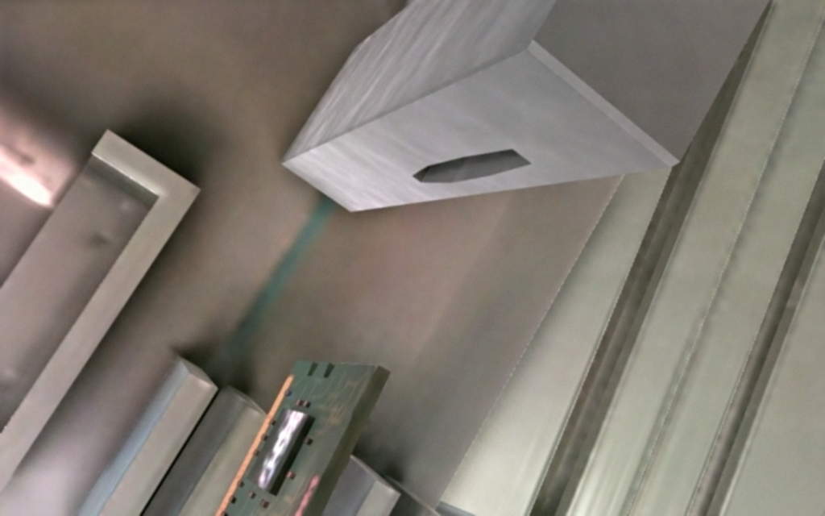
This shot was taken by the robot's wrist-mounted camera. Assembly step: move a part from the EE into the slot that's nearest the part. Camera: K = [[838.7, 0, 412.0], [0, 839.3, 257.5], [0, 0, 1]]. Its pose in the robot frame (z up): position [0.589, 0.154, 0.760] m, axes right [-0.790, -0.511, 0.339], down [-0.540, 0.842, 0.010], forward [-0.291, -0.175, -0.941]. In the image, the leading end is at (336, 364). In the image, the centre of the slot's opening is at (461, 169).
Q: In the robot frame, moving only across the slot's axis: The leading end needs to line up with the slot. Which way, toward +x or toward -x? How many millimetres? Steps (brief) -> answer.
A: Move to the right ≈ 0.6 mm, along [-0.96, 0.00, 0.29]
Move away from the viewer ≈ -4.2 mm, along [-0.29, 0.00, -0.96]
x: 0.6 × -0.96 + -4.2 × -0.29 = 0.6 mm
=> 0.6 mm +x
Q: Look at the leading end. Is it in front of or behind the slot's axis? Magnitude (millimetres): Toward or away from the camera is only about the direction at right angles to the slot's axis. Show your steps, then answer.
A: Leading end at (336, 364), slot at (461, 169)
Gap along the axis ≈ 27.6 mm
Pushed straight in, it lands at (452, 175)
Its miss has a component of 9.8 px away from the viewer
Scale that way ≈ 2.33 px/mm
Offset = 9.8 / 2.33 = 4.2 mm
=> 4.2 mm behind
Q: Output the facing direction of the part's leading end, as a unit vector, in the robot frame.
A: [0.04, -0.99, -0.13]
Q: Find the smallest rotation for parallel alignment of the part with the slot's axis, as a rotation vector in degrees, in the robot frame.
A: [-7, 0, -2]
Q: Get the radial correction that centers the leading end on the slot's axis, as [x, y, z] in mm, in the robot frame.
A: [0.6, 0.0, 4.2]
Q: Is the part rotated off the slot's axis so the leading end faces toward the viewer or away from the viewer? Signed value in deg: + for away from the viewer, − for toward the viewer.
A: 6
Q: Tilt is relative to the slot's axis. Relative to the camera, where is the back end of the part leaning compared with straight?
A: Toward the camera
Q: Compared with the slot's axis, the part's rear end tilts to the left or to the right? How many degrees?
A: 4° right
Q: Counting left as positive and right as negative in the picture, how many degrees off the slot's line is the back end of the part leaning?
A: -4°
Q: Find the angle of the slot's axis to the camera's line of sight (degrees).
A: 73
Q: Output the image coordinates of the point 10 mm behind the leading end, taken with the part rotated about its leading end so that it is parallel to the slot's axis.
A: (292, 438)
